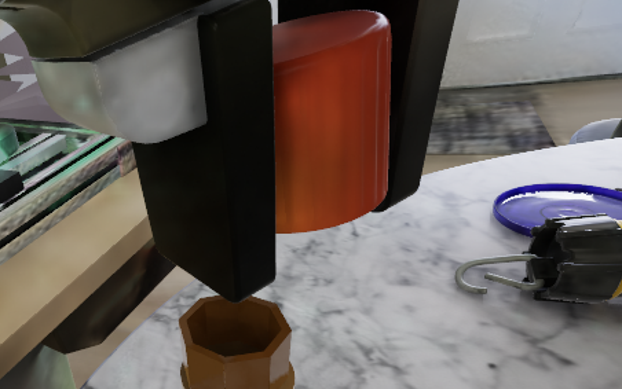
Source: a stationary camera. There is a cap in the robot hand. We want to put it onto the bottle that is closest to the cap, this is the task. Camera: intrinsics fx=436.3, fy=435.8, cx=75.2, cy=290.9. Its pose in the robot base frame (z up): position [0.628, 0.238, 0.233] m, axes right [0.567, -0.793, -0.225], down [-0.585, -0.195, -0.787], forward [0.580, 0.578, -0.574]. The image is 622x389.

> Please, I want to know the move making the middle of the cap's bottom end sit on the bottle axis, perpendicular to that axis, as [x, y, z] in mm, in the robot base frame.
[-8.4, 6.7, 0.0]
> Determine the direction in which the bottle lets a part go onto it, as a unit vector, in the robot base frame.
[0.00, 0.00, -1.00]
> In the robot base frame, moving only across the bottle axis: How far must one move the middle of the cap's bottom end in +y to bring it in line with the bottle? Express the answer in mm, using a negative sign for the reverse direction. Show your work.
Move right ≈ -8.8 mm, along [0.29, -0.96, 0.00]
Move away from the camera ≈ -6.2 mm, along [0.96, 0.29, 0.00]
y: -8.8 × -0.96 + -6.2 × 0.29 = 6.6 mm
=> 6.6
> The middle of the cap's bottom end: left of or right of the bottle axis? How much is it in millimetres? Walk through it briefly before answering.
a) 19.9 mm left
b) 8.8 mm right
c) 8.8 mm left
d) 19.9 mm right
Lower end at x=292, y=194, bottle at x=231, y=324
Gap along the axis ≈ 21.5 mm
Pushed straight on, it lands at x=285, y=304
Its miss has a component of 53.7 px right
Scale that way ≈ 6.1 px/mm
Offset = 53.7 / 6.1 = 8.8 mm
=> b
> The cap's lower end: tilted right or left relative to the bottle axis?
right
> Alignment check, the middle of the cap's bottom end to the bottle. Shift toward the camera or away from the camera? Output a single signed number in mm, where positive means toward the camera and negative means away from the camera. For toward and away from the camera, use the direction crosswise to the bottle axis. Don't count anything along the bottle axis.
6.2
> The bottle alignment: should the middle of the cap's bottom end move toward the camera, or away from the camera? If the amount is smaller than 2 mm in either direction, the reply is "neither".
toward
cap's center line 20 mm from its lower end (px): x=292, y=49
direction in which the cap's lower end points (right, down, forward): [0.28, 0.78, 0.57]
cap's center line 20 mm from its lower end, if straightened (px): x=302, y=47
